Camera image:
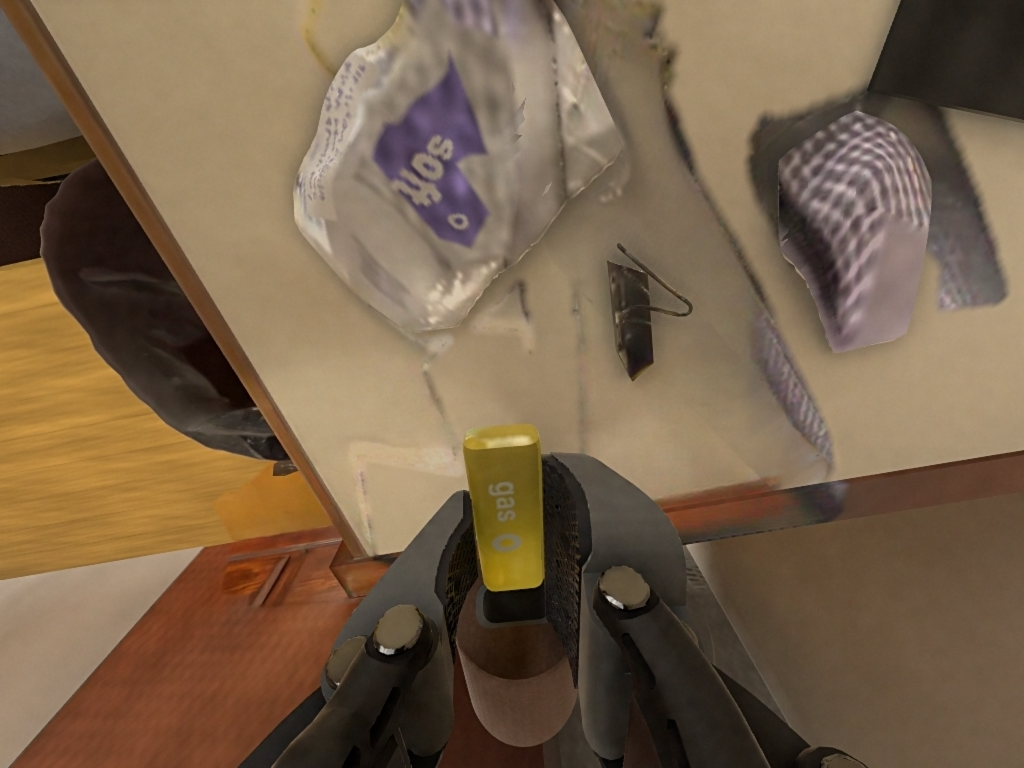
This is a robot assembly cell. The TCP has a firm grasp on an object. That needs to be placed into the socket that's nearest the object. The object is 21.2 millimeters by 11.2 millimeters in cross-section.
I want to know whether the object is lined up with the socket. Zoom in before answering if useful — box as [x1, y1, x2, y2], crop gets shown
[410, 400, 760, 750]
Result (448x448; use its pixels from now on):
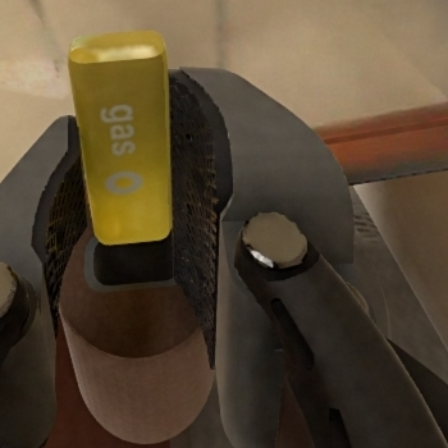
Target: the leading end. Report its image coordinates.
(133, 226)
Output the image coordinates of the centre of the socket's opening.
(136, 257)
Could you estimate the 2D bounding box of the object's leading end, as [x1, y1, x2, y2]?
[96, 207, 170, 247]
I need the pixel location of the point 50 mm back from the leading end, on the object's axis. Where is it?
(120, 84)
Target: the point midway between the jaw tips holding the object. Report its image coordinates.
(124, 122)
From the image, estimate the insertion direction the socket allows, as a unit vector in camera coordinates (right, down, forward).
[0.06, 0.89, 0.45]
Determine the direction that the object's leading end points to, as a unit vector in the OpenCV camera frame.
[0.06, 0.89, 0.44]
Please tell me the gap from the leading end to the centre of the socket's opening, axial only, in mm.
3.0 mm
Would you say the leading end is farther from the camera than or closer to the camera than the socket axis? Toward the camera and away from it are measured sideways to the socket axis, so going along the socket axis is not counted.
farther
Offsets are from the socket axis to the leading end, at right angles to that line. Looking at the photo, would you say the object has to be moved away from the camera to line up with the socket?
No
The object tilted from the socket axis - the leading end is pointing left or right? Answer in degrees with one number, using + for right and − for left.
-0.1
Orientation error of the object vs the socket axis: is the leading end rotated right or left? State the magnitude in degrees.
left, 0.1°
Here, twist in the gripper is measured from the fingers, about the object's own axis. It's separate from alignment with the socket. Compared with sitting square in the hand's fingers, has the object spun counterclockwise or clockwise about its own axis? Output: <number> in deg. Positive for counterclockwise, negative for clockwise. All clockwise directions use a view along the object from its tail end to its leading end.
0.4
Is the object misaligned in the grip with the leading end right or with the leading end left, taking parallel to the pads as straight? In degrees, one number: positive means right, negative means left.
0.6
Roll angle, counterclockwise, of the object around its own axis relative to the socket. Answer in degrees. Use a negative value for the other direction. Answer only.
0.4
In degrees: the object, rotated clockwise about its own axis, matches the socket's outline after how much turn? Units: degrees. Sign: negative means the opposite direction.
0.4
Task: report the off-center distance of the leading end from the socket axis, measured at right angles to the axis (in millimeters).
6.6 mm
